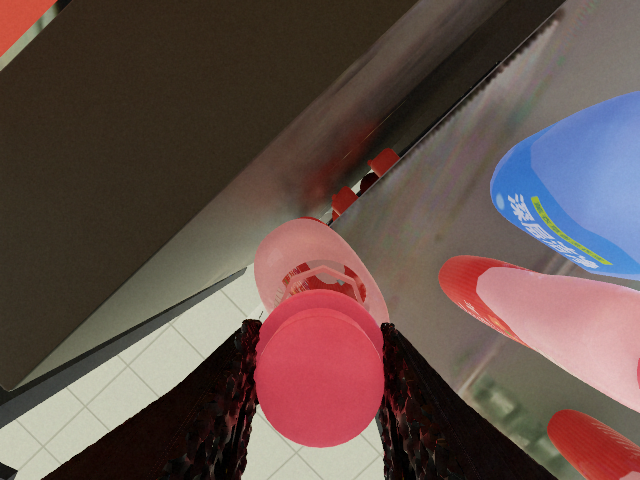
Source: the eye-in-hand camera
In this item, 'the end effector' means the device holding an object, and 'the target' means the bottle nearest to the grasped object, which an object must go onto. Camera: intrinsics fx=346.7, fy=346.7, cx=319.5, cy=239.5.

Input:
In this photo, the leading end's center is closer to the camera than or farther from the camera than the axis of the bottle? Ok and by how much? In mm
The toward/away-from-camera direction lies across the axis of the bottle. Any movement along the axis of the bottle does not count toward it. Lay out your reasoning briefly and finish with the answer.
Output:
Leading end at (320, 352), bottle at (321, 312)
Gap along the axis ≈ 16.3 mm
Pushed straight on, it lands at (320, 334)
Its miss has a component of 21.9 px farther from the camera
Scale that way ≈ 2.94 px/mm
Offset = 21.9 / 2.94 = 7.4 mm
So: Farther, 7.4 mm

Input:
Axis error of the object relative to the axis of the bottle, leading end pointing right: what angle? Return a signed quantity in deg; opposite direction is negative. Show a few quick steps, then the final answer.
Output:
Leading end at (320, 352)
20 mm back along its center line: (320, 372)
If it were straight, that would be at (320, 383)
The difference has a component of 0.1 px right
At about 4.3 px/mm, that's 0.1 / 4.3 = 0.0 mm
Its back end leans asin(0.0 / 20) = 0° that way
So: 0

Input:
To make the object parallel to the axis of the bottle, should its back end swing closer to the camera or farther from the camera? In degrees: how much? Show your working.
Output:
If it were straight, the object would be seen about 20° from end-on
It's seen about 13° from end-on
Its back end leans 20 - 13 = 7° closer to the camera, so its leading end points farther from the camera
So: Farther, 7 degrees

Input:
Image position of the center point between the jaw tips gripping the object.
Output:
(320, 339)

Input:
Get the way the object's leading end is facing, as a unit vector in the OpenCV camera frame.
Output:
[0.00, 0.09, 1.00]

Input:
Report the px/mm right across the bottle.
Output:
3.0
